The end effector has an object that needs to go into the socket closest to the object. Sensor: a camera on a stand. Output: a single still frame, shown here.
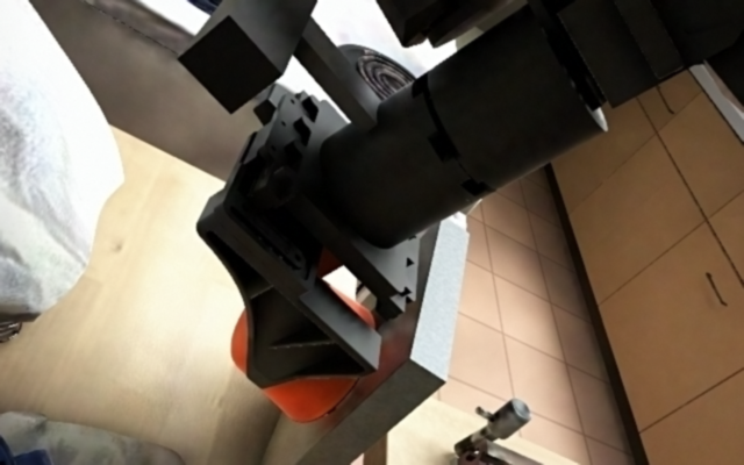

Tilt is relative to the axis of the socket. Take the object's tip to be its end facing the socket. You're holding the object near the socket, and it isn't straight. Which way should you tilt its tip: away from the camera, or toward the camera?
toward
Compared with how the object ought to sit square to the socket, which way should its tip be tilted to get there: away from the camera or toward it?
Toward it
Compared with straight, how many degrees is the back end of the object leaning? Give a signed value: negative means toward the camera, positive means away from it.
-17°
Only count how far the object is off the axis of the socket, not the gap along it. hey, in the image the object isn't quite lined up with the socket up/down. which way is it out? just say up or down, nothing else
down
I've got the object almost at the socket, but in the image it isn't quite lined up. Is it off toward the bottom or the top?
bottom
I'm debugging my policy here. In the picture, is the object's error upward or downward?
Downward
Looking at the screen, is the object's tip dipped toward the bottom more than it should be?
Yes
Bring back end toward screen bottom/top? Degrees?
Toward screen bottom, 2°
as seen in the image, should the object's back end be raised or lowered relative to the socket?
it should be lowered.
